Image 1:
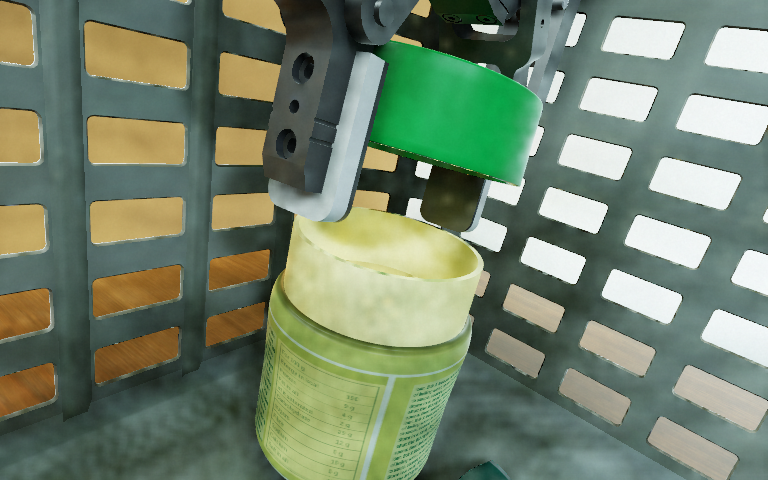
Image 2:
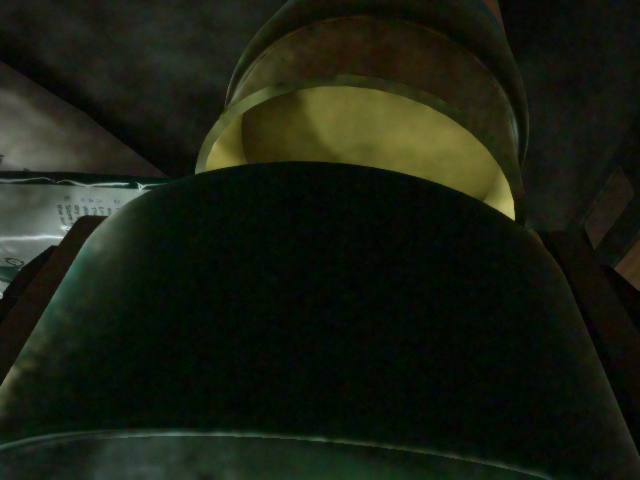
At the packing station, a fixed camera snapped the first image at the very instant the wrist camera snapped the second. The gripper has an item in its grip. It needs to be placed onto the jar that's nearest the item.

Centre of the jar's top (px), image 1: (389, 237)
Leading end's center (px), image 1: (407, 155)
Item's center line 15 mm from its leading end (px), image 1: (421, 105)
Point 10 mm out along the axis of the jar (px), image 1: (396, 208)
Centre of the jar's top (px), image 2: (348, 229)
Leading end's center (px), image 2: (316, 354)
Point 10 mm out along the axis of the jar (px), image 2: (338, 270)
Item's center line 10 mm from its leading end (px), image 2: (311, 423)
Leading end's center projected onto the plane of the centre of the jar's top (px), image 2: (346, 227)
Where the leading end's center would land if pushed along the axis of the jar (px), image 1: (387, 237)
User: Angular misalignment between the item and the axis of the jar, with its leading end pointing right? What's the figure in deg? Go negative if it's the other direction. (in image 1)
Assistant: -2.4
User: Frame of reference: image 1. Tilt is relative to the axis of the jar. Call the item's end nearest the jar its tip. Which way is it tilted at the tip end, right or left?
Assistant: left
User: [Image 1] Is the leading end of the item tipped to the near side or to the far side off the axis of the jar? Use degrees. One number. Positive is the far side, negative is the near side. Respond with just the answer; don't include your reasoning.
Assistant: -9.0
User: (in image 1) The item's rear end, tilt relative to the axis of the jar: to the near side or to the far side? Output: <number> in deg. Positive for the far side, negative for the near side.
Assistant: 9.0
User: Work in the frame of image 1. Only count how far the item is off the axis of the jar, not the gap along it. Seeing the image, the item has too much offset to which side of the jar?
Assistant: The left
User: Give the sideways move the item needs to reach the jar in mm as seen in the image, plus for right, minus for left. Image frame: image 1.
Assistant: +0.7 mm
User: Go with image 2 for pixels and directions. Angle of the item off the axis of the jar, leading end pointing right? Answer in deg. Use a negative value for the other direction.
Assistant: -8.3
